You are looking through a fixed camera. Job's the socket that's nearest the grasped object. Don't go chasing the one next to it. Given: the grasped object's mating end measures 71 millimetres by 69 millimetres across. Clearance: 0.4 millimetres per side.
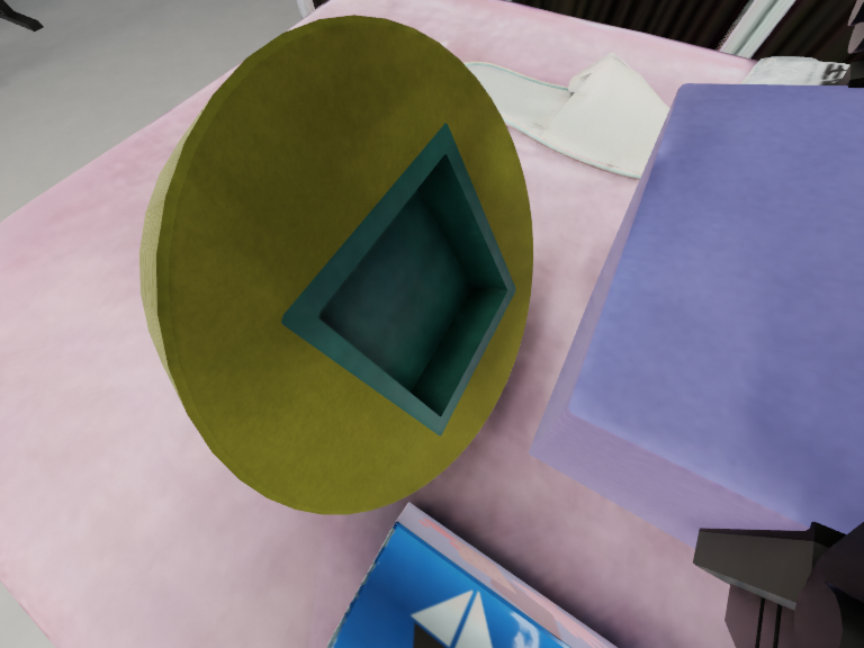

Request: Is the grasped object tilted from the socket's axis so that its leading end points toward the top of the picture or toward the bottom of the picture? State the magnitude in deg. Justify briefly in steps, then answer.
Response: Leading end at [582, 316]
30 mm back along its center line: [729, 360]
If it were straight, that would be at [751, 340]
The difference has a component of 23.5 px toward the bottom of the picture
At about 4.96 px/mm, that's 23.5 / 4.96 = 4.7 mm
Its rear end leans asin(4.7 / 30) = 9° that way, so its leading end points toward the top of the picture
So: up, 9°
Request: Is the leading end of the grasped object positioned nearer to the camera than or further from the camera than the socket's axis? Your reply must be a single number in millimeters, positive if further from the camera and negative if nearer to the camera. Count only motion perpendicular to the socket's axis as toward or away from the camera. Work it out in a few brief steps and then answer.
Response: Leading end at [582, 316], socket at [443, 299]
Gap along the axis ≈ 49.6 mm
Pushed straight in, it lands at [437, 295]
Its miss has a component of 6.2 px nearer to the camera
Scale that way ≈ 1.72 px/mm
Offset = 6.2 / 1.72 = 3.6 mm
So: -3.6
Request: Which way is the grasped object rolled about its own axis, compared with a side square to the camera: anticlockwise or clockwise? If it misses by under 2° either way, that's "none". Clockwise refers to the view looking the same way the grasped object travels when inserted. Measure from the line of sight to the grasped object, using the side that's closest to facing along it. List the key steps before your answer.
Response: Across its leading end, its midline runs from [534, 441] to [617, 221]
Square to the camera, that would run from [536, 432] to [634, 180]
So it's rolled about 31° clockwise
So: clockwise
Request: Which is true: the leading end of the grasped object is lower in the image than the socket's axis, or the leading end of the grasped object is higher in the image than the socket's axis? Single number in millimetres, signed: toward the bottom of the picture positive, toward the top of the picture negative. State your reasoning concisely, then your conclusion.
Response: Leading end at [582, 316], socket at [443, 299]
Gap along the axis ≈ 49.6 mm
Pushed straight in, it lands at [437, 295]
Its miss has a component of 3.4 px toward the top of the picture
Scale that way ≈ 2.69 px/mm
Offset = 3.4 / 2.69 = 1.3 mm
So: -1.3
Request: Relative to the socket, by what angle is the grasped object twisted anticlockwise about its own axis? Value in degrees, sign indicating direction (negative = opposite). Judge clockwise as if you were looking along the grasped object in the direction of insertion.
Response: 3
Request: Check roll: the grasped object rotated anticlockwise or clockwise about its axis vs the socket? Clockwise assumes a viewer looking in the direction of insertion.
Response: anticlockwise
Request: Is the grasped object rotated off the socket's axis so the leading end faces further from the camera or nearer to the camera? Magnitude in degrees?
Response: nearer, 15°
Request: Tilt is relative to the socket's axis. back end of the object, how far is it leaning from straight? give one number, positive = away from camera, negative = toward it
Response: +15°
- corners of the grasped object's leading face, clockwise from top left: [674, 81], [554, 408], [527, 453], [590, 288]
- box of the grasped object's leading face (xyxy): [527, 81, 674, 453]
